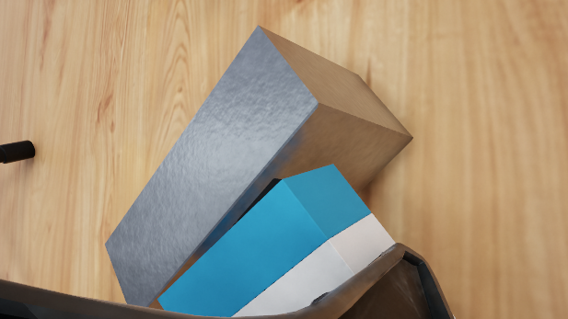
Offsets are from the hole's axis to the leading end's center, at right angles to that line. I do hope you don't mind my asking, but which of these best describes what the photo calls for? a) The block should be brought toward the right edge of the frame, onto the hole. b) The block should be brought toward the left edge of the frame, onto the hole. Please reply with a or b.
a
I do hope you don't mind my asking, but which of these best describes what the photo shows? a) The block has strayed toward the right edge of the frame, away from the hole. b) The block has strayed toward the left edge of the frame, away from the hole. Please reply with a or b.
b
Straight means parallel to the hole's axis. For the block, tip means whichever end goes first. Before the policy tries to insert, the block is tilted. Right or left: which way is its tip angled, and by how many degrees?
Left, 6 degrees
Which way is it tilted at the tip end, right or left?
left
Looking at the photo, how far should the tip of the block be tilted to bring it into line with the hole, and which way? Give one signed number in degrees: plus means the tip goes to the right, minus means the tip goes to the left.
6°
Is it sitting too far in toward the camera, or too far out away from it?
Too far in toward the camera
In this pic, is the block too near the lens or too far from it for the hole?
Too near
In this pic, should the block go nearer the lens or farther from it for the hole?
Farther
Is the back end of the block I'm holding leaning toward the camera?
No.
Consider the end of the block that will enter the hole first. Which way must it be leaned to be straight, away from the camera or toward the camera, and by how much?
Away from the camera, 17°
